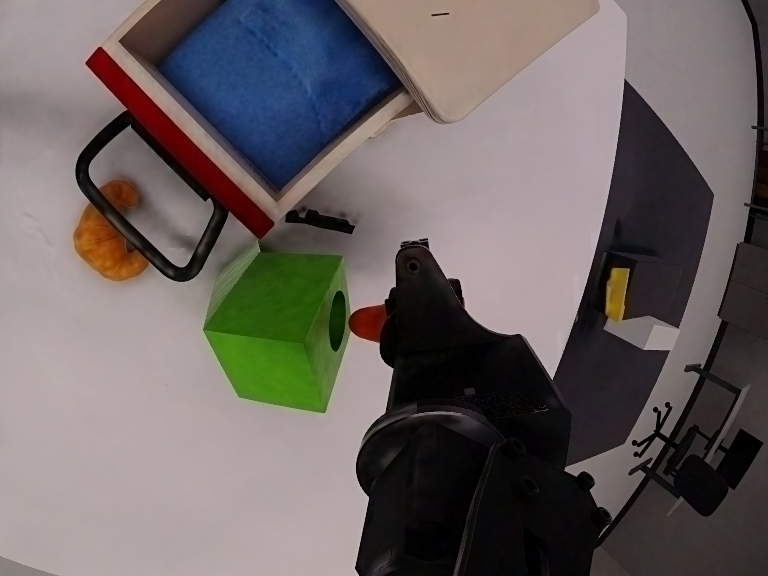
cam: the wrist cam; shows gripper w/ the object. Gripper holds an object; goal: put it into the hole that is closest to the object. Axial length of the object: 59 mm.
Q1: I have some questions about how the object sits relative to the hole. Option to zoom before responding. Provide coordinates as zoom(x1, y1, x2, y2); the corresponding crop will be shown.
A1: zoom(300, 250, 430, 380)
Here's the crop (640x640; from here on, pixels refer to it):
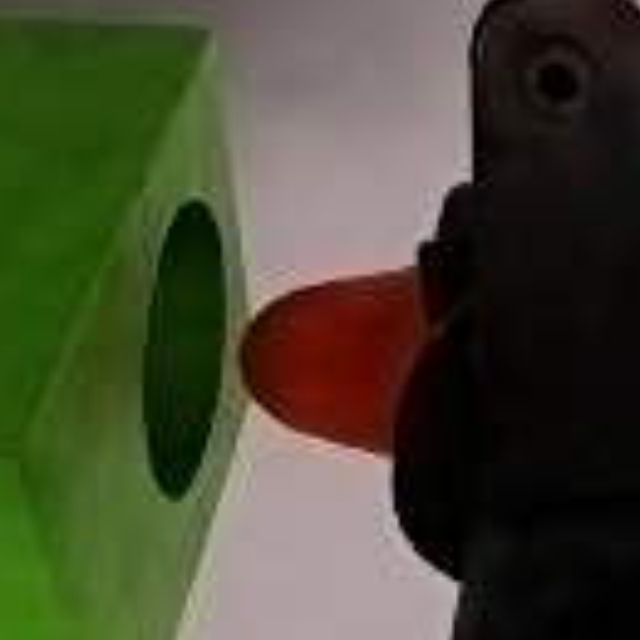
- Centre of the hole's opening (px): (186, 350)
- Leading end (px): (239, 354)
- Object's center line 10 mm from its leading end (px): (332, 361)
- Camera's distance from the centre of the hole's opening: 18.2 cm
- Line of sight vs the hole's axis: 74°
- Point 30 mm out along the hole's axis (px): (473, 374)
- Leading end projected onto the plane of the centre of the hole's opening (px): (199, 350)
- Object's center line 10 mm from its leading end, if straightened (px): (331, 362)
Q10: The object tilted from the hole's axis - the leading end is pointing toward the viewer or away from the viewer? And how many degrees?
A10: 1° toward
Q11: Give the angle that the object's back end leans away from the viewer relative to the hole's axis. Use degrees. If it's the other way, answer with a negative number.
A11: 1
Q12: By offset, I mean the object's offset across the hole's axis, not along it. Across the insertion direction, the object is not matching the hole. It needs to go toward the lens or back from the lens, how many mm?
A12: Toward the lens, 5 mm.
